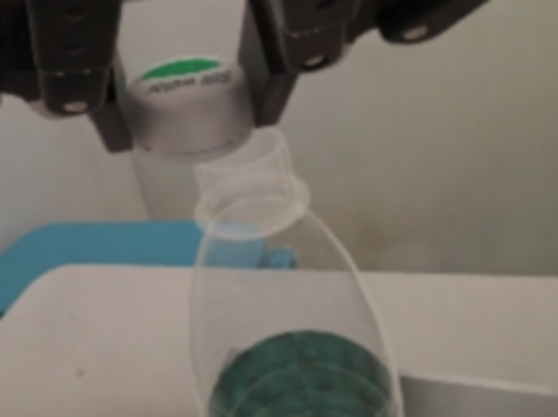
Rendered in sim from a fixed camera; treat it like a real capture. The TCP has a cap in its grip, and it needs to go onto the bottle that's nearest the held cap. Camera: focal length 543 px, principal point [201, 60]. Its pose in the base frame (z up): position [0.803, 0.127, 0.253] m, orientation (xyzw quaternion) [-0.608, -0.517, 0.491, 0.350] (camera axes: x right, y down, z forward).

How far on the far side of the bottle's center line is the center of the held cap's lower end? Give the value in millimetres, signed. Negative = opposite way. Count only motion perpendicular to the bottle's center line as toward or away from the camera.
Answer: 5.8
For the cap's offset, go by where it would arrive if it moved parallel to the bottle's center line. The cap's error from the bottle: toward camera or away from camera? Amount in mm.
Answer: Away from camera, 5.8 mm.
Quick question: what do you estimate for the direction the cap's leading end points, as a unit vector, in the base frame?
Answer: [-0.12, -0.11, -0.99]
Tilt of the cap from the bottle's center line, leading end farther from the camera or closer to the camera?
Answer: Farther
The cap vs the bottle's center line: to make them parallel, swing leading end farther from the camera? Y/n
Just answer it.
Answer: No
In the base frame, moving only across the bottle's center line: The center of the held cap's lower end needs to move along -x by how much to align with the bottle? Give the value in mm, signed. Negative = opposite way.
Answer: -4.7
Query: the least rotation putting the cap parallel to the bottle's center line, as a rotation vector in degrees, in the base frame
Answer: [6, -7, 0]
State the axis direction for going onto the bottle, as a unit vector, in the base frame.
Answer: [0.00, 0.00, -1.00]
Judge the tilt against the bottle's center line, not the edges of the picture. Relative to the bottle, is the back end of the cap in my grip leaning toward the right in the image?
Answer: Yes
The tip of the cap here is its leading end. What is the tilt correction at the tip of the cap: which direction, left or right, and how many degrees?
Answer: Right, 6°
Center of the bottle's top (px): [237, 146]
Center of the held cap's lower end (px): [194, 131]
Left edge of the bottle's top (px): [190, 158]
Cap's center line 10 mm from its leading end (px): [189, 98]
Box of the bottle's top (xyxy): [191, 124, 285, 171]
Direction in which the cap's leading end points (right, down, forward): [0.13, 0.91, 0.39]
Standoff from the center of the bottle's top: 4.9 mm
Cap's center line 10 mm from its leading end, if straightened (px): [185, 97]
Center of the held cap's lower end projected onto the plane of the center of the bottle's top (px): [198, 147]
